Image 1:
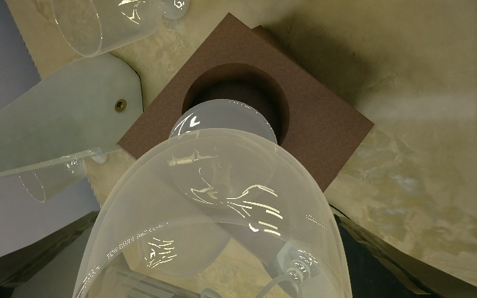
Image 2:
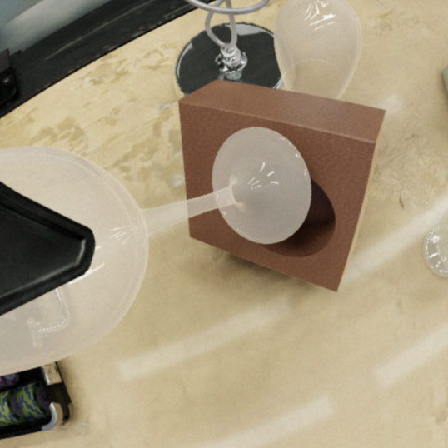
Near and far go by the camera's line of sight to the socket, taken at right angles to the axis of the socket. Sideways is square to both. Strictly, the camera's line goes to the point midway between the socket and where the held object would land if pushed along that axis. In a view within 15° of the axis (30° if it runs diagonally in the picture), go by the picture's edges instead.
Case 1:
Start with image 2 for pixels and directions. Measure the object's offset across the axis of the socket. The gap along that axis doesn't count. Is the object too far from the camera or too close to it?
Too close to the camera, by 22 mm.
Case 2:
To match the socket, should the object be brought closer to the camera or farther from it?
Farther
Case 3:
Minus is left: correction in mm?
23 mm
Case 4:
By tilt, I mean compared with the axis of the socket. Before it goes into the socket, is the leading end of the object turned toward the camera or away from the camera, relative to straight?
away
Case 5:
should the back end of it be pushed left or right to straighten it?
right
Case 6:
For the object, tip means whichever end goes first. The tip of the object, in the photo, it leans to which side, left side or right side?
right
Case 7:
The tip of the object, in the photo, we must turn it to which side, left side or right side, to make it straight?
left
